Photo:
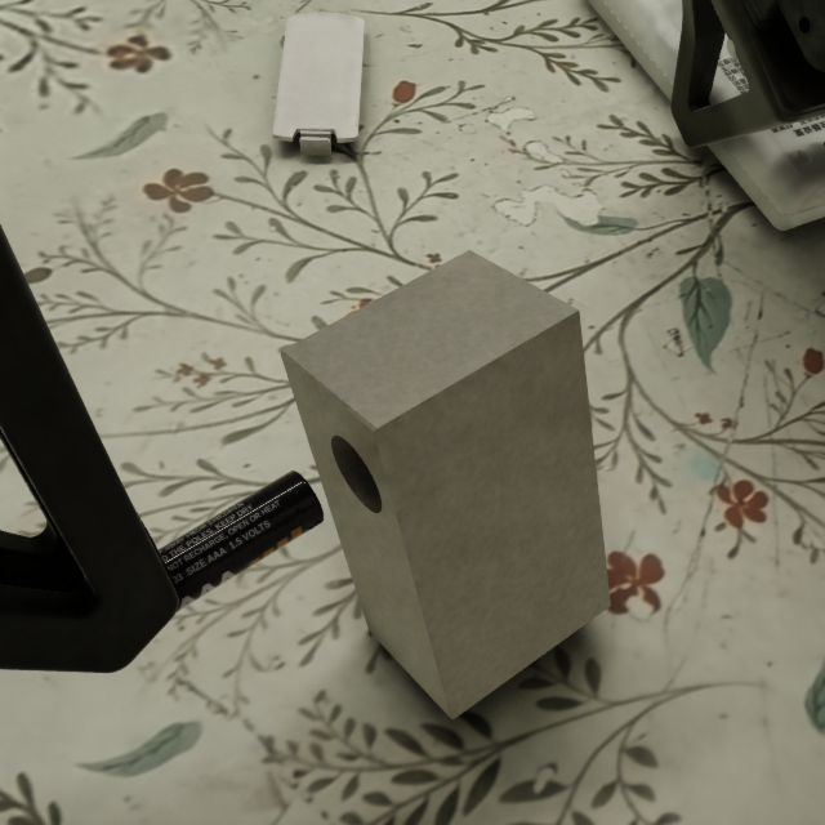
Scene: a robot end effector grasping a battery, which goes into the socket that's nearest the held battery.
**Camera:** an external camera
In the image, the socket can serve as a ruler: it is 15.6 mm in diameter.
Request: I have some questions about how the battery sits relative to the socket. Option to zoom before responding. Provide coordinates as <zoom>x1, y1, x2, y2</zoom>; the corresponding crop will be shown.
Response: <zoom>130, 380, 410, 660</zoom>
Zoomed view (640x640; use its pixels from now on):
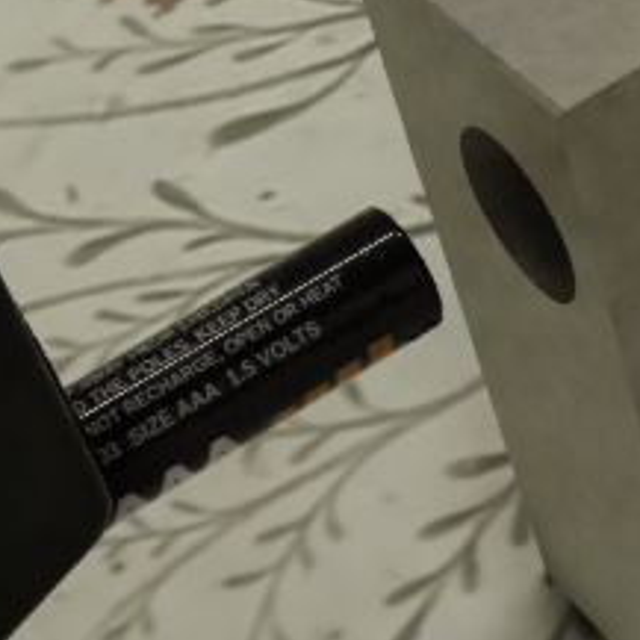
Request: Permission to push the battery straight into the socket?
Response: Yes. It's lined up and straight, so slide it straight in.
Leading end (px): (412, 260)
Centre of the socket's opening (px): (516, 215)
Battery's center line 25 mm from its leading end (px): (117, 439)
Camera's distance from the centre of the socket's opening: 19.3 cm
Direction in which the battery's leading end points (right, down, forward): [0.80, -0.48, 0.35]
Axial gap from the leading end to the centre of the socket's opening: 0.0091 m
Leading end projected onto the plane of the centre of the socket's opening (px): (513, 200)
